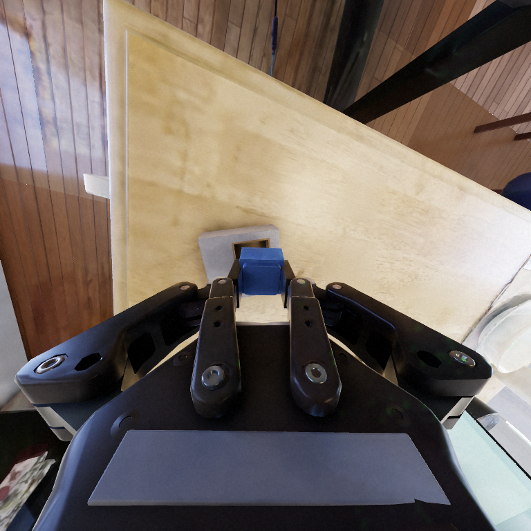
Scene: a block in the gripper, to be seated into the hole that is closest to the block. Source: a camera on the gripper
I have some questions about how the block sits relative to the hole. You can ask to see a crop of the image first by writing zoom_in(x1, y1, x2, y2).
zoom_in(210, 200, 310, 300)
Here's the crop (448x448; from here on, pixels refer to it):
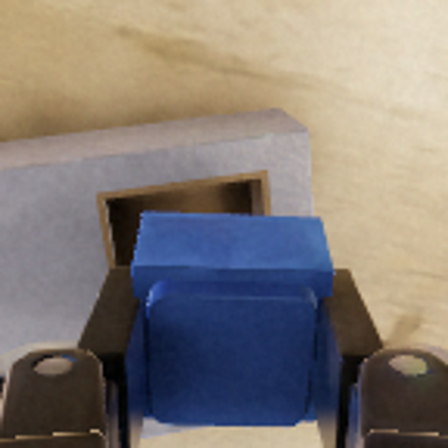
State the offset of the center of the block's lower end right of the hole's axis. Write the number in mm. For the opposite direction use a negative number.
5
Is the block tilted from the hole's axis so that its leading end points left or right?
right
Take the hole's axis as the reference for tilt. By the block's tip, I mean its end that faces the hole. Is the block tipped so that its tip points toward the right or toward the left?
Its tip points toward the right.
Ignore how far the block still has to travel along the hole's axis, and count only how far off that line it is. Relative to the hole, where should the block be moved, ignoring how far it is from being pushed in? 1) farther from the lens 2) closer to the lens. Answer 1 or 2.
1
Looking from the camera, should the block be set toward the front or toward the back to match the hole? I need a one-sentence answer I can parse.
It should be set toward the back.
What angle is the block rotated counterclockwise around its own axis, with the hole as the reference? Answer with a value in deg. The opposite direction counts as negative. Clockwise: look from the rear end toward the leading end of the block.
-7
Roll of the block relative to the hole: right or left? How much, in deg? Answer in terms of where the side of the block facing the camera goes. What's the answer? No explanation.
right, 7°
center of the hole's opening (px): (193, 261)
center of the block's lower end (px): (230, 289)
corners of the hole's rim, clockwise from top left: (103, 199), (261, 177), (272, 317), (128, 341)
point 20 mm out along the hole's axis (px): (206, 297)
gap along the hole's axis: 25 mm
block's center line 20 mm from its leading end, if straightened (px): (251, 336)
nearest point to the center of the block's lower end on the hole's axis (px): (210, 308)
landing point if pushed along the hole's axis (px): (209, 245)
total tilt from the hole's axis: 13°
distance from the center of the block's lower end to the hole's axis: 5 mm
